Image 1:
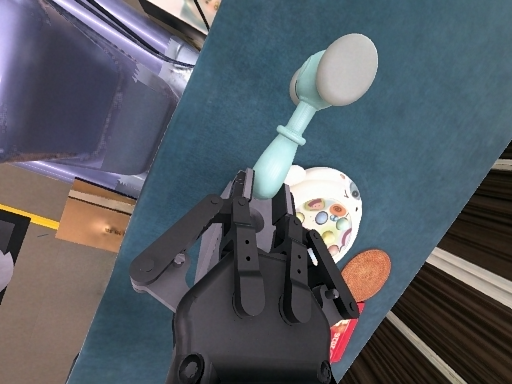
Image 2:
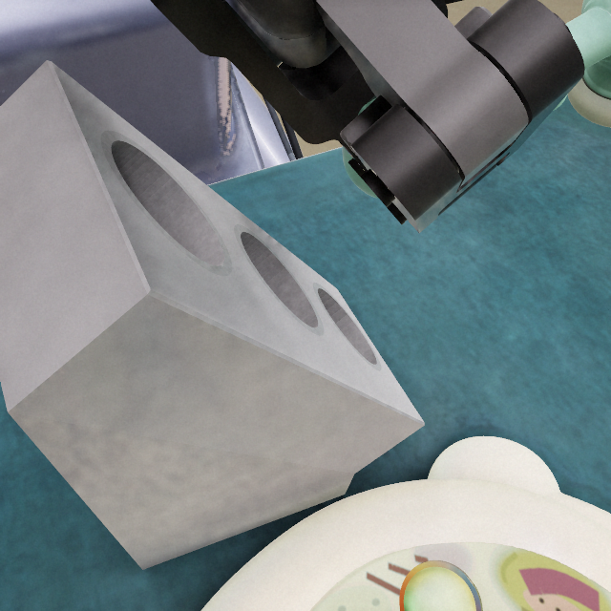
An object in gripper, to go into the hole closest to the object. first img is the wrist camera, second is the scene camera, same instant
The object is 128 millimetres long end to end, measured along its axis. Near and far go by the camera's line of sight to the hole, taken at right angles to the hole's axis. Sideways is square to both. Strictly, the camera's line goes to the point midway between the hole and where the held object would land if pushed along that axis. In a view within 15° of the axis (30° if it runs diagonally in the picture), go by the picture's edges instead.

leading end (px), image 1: [255, 197]
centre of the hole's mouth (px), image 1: [251, 219]
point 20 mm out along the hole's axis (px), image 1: [260, 209]
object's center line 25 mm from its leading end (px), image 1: [267, 176]
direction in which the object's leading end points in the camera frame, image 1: [-0.47, 0.81, 0.36]
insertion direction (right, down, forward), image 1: [-0.49, 0.60, 0.64]
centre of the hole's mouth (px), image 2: [280, 279]
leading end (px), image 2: [349, 173]
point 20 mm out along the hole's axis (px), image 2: [334, 236]
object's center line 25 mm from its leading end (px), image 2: [421, 134]
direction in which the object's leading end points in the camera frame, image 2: [-0.86, 0.49, -0.11]
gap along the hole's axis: 34.0 mm
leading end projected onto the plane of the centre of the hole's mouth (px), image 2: [260, 246]
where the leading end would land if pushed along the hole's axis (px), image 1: [240, 214]
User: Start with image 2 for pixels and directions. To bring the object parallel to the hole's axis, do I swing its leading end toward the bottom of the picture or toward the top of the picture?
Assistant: down
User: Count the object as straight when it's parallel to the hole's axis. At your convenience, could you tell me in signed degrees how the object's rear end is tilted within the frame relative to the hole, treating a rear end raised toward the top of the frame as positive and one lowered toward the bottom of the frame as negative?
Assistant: -10°
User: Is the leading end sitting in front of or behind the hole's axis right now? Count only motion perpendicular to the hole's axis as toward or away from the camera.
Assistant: behind
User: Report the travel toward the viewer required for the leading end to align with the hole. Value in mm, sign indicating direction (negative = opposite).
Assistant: 7.5
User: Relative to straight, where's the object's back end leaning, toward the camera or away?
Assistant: It's leaning away from the camera.
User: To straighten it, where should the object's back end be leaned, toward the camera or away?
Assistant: It should be leaned toward the camera.
